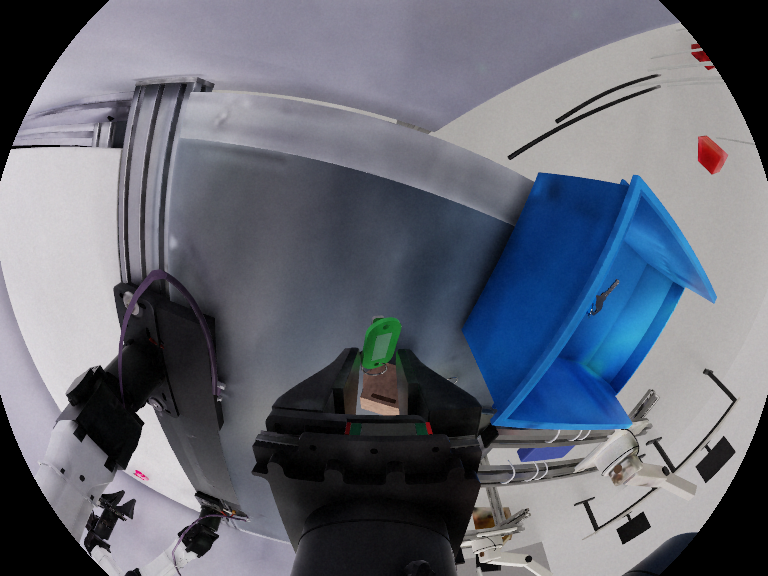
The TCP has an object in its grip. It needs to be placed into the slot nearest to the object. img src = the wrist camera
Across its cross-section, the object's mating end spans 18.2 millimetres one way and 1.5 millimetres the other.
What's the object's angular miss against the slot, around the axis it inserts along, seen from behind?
22 degrees counterclockwise
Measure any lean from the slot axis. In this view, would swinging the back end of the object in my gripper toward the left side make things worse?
No
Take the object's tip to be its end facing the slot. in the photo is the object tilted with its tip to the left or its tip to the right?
left
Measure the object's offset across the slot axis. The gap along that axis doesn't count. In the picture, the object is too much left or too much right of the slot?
Too much left
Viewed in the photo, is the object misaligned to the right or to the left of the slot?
Left
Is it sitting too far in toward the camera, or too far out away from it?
Too far out away from it
